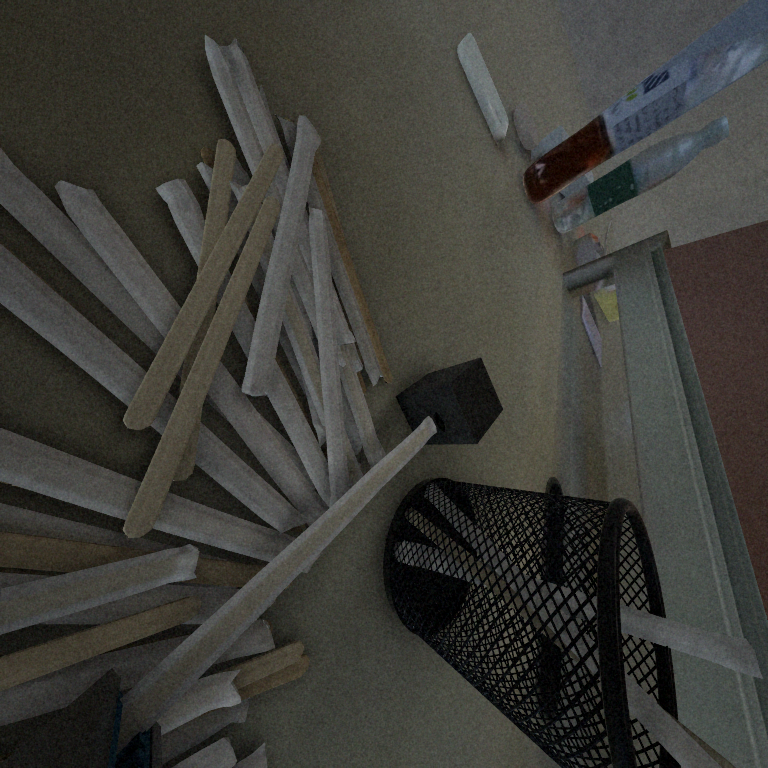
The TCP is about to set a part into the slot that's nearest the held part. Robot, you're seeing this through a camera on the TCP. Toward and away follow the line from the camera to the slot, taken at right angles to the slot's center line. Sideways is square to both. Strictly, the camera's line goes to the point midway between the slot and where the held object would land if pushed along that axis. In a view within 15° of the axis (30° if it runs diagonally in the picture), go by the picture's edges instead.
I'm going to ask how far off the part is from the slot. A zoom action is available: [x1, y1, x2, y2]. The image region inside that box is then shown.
[370, 380, 470, 480]
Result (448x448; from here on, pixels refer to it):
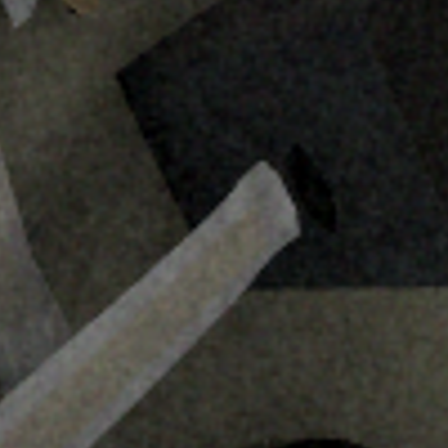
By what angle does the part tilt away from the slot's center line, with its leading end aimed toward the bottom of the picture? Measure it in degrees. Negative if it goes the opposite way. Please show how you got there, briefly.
Leading end at (282, 194)
30 mm back along its center line: (130, 342)
If it were straight, that would be at (129, 340)
The difference has a component of 1.9 px toward the bottom of the picture
At about 9.87 px/mm, that's 1.9 / 9.87 = 0.2 mm
Its back end leans asin(0.2 / 30) = 0° that way
Answer: 0
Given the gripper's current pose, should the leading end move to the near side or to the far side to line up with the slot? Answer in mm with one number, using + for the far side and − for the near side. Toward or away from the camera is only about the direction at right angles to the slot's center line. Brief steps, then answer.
Leading end at (282, 194), slot at (311, 188)
Gap along the axis ≈ 7.4 mm
Pushed straight in, it lands at (314, 164)
Its miss has a component of 18.4 px to the near side
Scale that way ≈ 5.5 px/mm
Offset = 18.4 / 5.5 = 3.3 mm
Answer: 3.3
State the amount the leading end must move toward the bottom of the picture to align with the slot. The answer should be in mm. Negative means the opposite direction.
1.9
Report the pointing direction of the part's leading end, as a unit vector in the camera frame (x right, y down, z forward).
[0.66, -0.41, 0.63]
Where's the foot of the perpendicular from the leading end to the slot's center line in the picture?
(280, 218)
